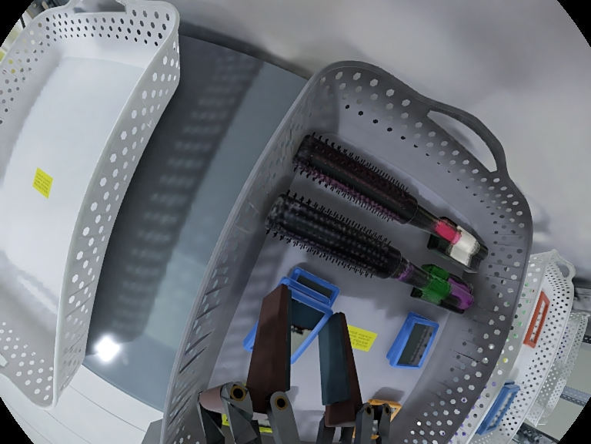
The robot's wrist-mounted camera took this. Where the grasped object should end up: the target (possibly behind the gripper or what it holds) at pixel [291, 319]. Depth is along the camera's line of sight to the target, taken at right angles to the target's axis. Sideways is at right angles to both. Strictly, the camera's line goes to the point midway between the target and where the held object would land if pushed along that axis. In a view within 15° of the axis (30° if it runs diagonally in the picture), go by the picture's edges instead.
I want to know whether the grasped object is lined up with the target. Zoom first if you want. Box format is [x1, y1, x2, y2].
[200, 250, 360, 410]
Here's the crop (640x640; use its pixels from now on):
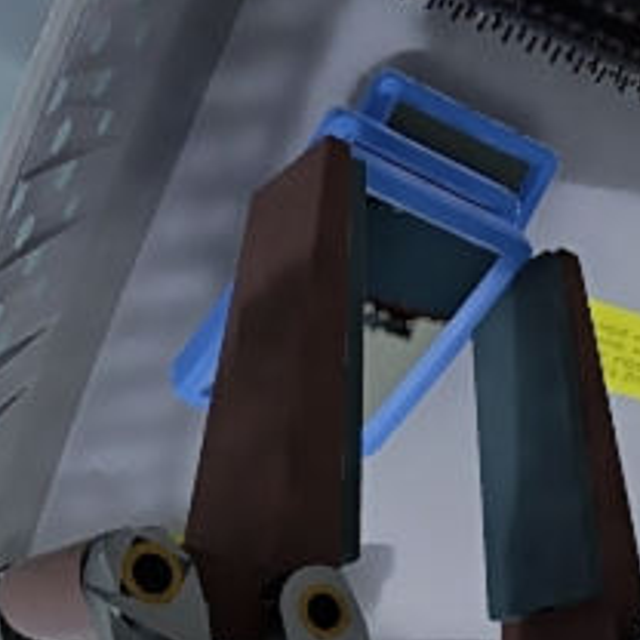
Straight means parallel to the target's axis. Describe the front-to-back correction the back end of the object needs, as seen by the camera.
Leaning toward the camera
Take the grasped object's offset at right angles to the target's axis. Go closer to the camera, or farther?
Farther.
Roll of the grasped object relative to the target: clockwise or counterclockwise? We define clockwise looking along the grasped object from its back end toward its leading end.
Clockwise
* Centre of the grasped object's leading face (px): (347, 304)
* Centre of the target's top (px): (366, 276)
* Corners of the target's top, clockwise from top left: (342, 104), (527, 202), (389, 426), (201, 343)
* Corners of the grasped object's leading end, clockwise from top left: (335, 133), (525, 228), (358, 438), (163, 372)
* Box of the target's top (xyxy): [201, 104, 527, 426]
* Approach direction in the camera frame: [-0.20, 0.05, 0.98]
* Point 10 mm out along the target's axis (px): (377, 295)
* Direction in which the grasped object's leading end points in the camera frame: [-0.29, -0.20, 0.93]
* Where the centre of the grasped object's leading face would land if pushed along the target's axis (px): (334, 274)
